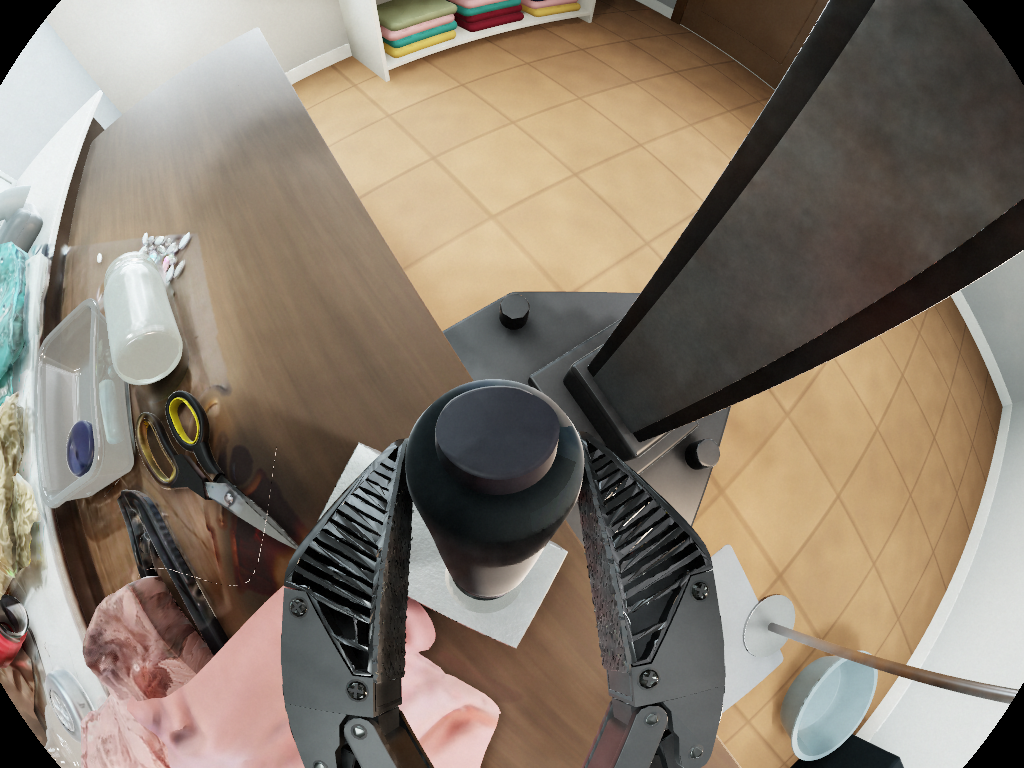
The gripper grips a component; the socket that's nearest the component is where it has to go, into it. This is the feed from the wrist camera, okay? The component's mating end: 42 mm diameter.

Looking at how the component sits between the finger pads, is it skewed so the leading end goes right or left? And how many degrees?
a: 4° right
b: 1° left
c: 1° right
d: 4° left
d

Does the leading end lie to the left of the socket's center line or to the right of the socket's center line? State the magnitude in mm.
Right, 2.0 mm

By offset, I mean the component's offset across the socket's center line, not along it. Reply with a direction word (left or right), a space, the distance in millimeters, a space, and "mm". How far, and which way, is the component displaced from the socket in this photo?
right 2.0 mm

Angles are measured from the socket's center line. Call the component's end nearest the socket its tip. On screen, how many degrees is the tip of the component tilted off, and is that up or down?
24°, down

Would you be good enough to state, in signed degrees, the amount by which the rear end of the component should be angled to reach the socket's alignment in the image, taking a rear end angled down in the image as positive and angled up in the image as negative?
+24°

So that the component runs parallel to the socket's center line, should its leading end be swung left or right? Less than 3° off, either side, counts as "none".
none

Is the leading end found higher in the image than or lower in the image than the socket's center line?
Higher

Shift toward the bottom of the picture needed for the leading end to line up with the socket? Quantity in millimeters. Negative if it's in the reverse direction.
8.9

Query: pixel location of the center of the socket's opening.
(484, 577)

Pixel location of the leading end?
(487, 564)

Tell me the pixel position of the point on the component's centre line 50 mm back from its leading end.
(489, 535)

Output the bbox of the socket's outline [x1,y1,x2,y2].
[445, 539, 523, 613]

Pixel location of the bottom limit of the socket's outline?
(484, 613)

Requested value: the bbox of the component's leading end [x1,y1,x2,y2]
[451, 531, 523, 598]

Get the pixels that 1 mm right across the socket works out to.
1.8

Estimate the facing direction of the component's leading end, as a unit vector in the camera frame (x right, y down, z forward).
[-0.07, 0.64, 0.77]

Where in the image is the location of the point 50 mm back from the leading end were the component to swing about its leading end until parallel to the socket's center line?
(486, 584)

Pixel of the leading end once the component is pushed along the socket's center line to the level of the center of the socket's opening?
(487, 561)
